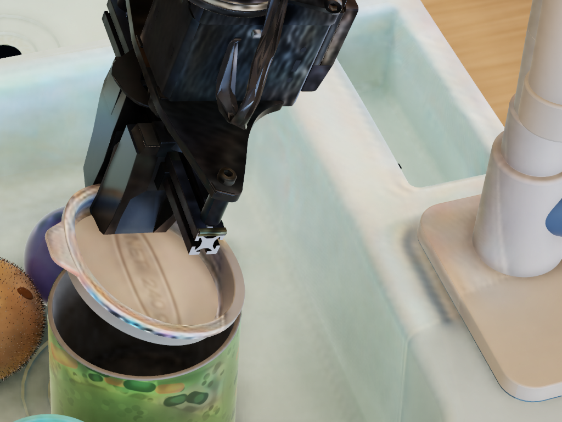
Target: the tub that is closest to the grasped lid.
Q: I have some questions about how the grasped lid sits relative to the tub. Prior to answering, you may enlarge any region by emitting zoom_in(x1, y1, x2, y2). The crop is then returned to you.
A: zoom_in(0, 82, 340, 422)
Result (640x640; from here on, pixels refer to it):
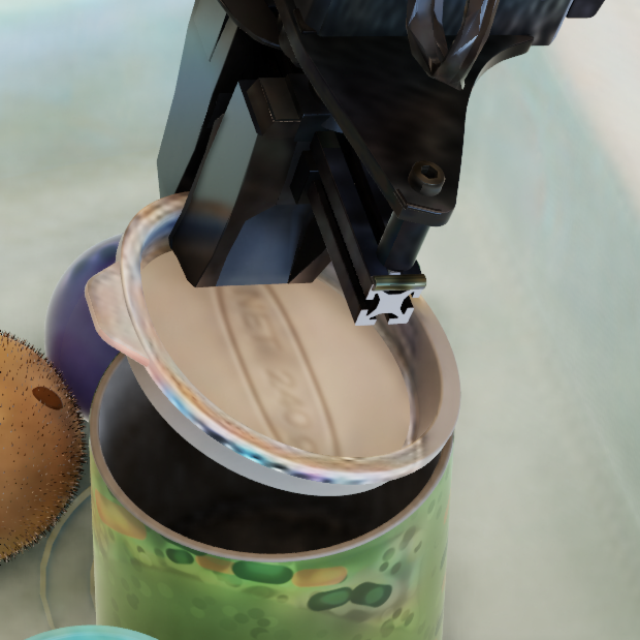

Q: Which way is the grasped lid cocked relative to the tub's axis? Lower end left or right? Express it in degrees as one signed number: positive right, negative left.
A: -24

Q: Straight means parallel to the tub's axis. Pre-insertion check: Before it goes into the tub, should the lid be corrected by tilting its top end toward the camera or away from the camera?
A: Its top end should be tilted 4° toward the camera.

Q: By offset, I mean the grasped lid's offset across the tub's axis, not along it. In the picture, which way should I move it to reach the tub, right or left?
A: right

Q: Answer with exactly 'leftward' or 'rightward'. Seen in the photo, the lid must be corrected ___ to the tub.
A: rightward

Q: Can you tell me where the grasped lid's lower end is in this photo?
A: (265, 367)

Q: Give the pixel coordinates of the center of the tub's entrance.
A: (272, 422)

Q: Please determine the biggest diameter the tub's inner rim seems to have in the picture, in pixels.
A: 346 px

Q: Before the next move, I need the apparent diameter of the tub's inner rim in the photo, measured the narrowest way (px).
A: 256 px

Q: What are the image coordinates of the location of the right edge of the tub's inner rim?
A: (445, 425)

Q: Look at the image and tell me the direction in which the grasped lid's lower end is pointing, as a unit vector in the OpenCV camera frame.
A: [-0.45, 0.69, 0.57]

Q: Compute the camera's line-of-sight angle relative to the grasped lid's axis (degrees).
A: 52°

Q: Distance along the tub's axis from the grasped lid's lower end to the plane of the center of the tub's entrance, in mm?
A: 14 mm

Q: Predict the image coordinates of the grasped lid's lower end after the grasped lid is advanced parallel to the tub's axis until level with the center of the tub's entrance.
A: (264, 421)

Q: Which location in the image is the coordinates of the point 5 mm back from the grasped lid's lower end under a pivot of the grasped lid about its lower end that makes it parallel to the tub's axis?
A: (266, 346)

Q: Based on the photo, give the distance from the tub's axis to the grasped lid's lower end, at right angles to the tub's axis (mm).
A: 1 mm
